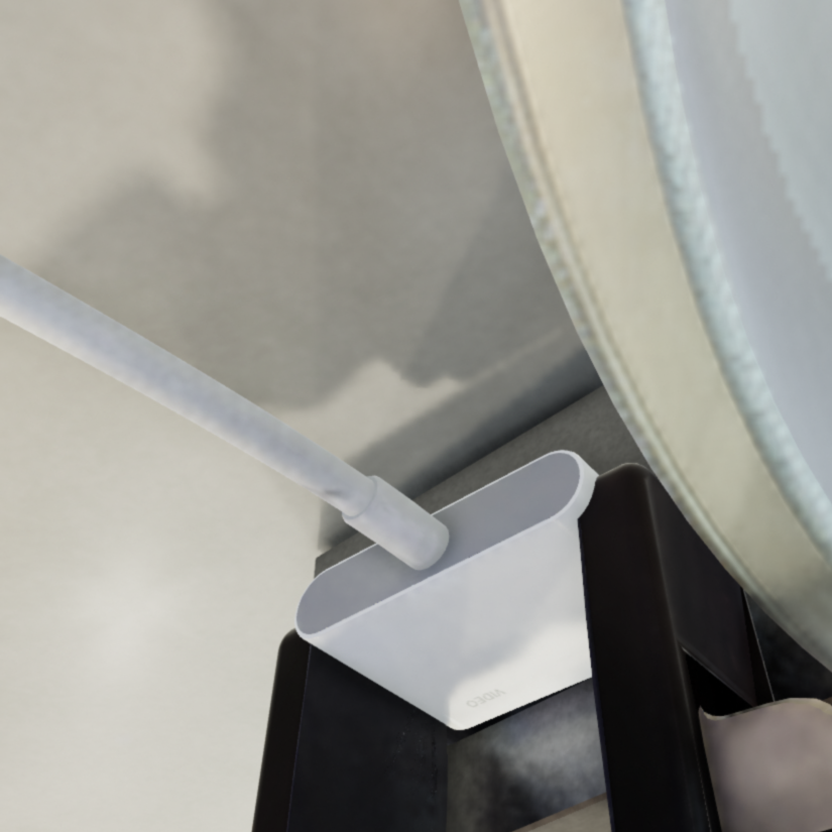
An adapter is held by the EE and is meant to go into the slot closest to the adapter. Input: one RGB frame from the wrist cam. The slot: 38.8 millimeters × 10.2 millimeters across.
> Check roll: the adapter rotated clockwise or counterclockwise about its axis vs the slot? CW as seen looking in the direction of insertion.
clockwise

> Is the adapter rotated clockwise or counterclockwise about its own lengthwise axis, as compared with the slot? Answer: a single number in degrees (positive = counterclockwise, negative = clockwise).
-2

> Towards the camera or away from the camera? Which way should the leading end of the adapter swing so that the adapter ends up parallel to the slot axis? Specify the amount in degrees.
towards, 1°

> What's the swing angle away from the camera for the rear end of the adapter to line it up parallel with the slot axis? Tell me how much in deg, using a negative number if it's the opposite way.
1

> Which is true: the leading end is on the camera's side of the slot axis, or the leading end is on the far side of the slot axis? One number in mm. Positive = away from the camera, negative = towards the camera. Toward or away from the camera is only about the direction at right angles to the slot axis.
-6.5

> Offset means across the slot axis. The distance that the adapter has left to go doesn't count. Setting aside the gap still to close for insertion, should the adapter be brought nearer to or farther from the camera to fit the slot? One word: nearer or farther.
farther
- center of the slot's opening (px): (546, 660)
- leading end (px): (569, 653)
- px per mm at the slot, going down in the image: 8.2
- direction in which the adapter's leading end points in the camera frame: [0.58, 0.59, 0.56]

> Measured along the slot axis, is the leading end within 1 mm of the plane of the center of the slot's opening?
no
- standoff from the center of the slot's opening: 4.1 mm
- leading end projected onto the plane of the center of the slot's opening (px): (588, 667)
